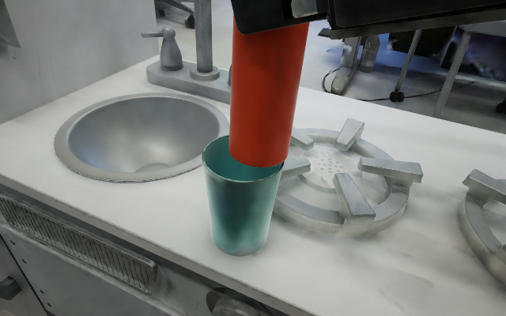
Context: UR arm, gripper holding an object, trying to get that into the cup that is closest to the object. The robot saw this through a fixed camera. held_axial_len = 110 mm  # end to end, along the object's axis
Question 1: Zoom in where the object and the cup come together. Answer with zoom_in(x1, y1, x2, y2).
zoom_in(120, 0, 360, 240)
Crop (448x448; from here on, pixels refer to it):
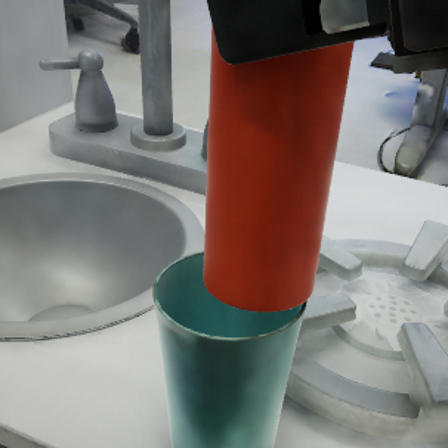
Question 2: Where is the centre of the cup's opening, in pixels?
x=230, y=289
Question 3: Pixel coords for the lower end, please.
x=258, y=282
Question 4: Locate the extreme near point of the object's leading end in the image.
x=257, y=313
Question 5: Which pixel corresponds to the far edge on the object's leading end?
x=259, y=256
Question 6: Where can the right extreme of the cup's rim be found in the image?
x=303, y=295
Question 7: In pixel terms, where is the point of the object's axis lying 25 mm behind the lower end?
x=265, y=208
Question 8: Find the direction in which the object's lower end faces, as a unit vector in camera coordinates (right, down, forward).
[-0.07, 0.84, 0.53]
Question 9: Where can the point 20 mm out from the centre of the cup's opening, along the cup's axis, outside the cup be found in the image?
x=233, y=233
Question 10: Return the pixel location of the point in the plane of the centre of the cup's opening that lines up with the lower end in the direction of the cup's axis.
x=258, y=288
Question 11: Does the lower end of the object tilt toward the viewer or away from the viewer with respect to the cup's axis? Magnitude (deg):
3.9 deg toward
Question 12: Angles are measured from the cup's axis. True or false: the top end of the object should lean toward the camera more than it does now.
True
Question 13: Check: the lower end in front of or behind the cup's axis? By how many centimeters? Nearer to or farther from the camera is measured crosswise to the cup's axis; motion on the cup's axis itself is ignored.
0.2 cm behind
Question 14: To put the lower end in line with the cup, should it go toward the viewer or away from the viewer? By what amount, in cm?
0.2 cm toward
